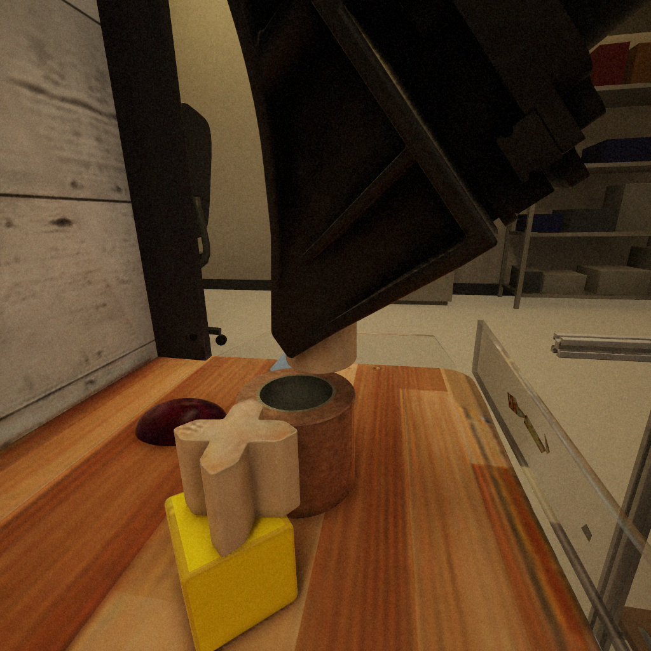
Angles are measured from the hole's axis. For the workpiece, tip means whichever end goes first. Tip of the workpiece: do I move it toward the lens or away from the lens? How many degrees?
Toward the lens, 4°
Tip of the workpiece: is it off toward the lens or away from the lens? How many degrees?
Away from the lens, 4°
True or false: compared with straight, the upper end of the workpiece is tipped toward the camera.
True
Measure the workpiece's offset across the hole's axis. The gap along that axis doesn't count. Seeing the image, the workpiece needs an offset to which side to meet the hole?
The left
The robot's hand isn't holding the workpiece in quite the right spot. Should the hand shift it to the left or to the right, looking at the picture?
It should shift it to the left.
